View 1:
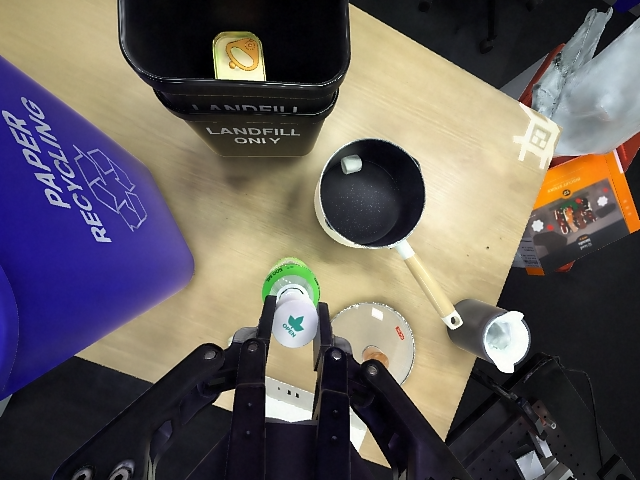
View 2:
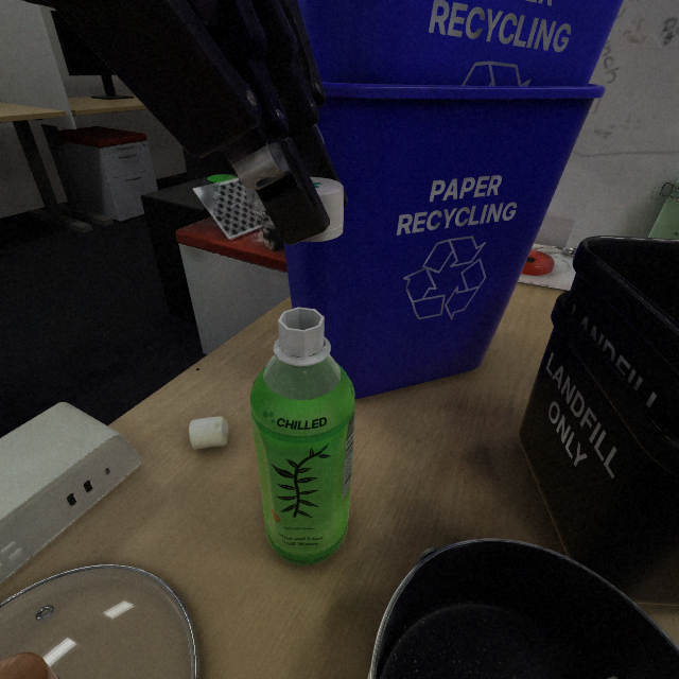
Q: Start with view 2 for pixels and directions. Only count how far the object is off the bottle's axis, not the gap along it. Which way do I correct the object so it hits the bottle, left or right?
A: left
